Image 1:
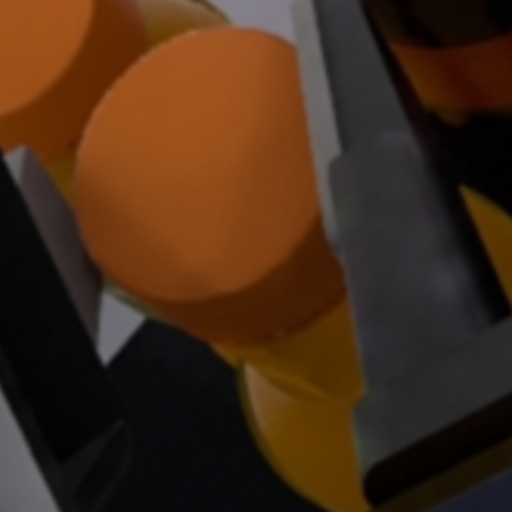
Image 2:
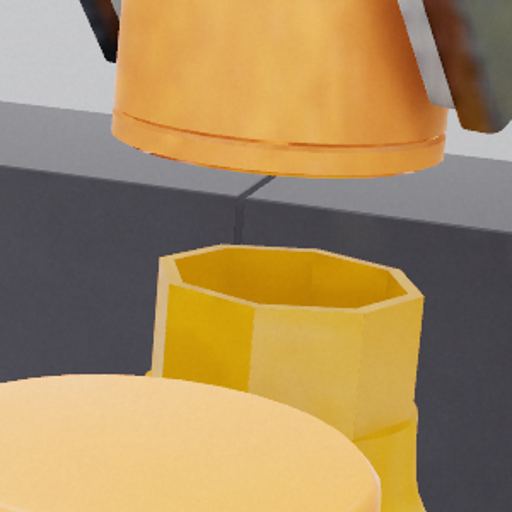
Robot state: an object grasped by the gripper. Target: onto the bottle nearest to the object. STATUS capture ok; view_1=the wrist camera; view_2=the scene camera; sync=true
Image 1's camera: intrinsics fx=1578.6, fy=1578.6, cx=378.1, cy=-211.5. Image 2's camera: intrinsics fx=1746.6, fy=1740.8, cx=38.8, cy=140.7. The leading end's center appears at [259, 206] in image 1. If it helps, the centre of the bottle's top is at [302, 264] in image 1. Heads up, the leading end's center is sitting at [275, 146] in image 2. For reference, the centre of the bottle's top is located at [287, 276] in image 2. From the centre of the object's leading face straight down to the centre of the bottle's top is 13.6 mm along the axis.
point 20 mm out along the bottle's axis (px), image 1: [243, 215]
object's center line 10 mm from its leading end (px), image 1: [228, 179]
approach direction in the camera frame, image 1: [0.30, 0.52, 0.80]
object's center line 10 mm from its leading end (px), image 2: [283, 45]
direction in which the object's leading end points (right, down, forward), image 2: [-0.06, 0.98, 0.18]
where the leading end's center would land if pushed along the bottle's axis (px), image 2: [264, 279]
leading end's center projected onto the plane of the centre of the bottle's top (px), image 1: [298, 240]
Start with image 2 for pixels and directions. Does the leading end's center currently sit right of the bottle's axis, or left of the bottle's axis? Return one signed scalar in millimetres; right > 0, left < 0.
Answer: -2.3
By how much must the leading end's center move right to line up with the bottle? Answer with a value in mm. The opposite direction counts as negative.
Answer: +2.3
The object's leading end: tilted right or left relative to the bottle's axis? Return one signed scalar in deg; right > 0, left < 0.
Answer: 0.0
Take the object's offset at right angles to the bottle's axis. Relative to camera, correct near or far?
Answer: Far
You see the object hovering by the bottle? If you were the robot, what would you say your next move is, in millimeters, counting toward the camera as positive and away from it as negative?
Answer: -2.1 mm
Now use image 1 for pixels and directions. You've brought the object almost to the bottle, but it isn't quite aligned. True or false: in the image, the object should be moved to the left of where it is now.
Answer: False
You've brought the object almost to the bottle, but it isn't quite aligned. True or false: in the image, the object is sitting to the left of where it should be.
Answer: True
